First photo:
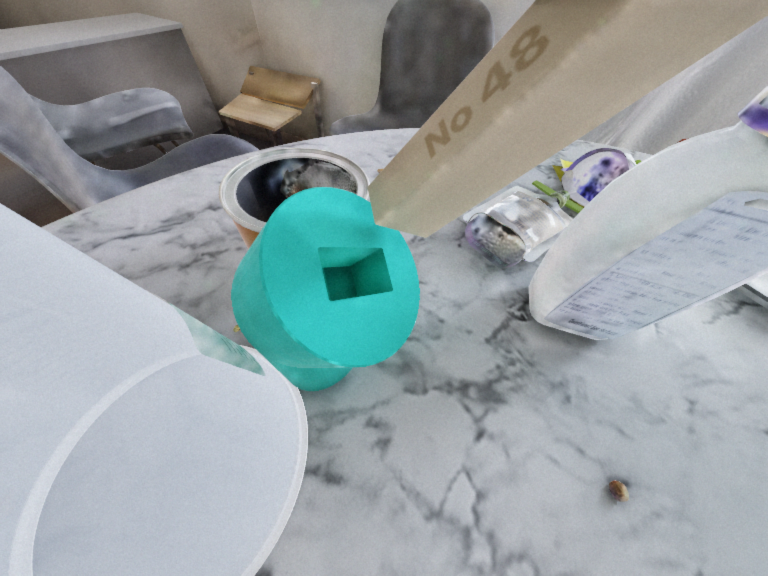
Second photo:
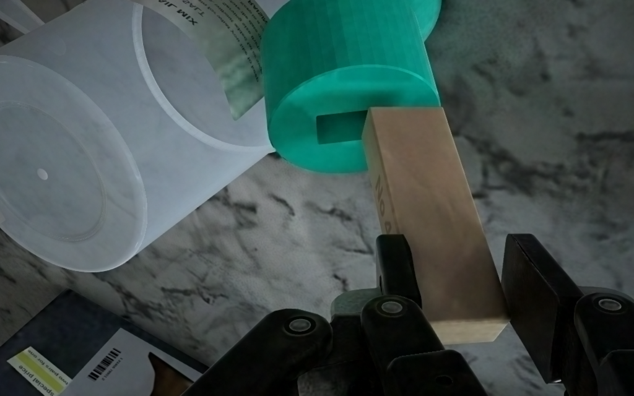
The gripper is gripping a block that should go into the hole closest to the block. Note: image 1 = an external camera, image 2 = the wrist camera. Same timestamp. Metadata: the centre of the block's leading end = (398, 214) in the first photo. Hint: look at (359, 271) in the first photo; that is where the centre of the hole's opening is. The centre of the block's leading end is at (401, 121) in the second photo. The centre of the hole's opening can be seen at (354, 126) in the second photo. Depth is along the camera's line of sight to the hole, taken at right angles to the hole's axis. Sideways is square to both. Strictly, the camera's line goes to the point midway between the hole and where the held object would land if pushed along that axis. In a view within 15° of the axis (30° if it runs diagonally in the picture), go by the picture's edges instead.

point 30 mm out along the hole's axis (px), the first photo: (426, 236)
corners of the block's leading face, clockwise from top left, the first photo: (366, 186), (417, 206), (426, 238), (374, 225)
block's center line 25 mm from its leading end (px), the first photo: (457, 165)
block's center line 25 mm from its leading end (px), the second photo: (417, 180)
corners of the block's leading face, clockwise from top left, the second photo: (368, 105), (443, 105), (431, 135), (360, 136)
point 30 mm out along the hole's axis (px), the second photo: (367, 197)
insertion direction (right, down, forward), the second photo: [-0.12, -0.85, 0.51]
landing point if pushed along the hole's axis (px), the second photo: (394, 92)
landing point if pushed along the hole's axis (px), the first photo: (376, 229)

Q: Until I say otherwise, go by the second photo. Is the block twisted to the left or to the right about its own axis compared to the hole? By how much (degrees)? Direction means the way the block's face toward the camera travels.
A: 9° right

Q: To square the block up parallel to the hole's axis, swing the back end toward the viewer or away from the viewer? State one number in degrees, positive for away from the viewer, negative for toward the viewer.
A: 5

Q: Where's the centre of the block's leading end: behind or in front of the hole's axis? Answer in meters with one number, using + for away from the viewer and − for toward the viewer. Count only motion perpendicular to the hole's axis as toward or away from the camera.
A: -0.0138

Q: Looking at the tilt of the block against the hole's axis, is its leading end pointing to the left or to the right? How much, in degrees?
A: 1° left

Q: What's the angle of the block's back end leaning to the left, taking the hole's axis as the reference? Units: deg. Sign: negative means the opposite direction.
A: -1

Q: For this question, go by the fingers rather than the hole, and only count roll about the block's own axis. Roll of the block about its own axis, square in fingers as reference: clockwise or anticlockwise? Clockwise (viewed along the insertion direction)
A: clockwise
